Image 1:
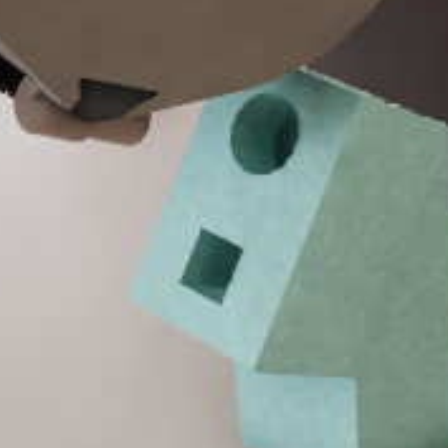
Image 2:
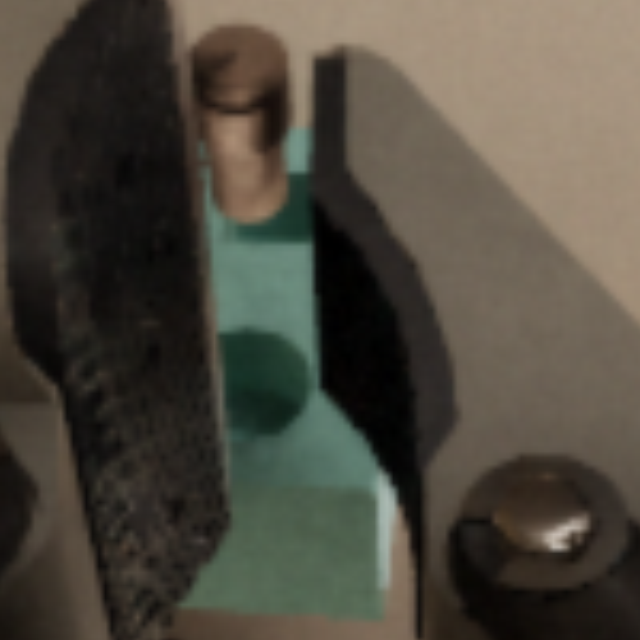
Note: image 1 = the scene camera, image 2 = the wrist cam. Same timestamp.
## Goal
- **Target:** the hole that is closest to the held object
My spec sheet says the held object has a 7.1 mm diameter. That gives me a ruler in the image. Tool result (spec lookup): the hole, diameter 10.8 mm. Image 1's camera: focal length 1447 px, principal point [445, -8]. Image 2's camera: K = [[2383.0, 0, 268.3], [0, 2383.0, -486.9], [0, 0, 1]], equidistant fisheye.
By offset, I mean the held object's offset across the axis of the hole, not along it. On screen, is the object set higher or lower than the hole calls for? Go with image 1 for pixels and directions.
lower
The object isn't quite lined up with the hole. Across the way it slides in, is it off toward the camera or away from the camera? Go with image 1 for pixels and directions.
away
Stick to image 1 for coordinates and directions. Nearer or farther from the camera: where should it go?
nearer
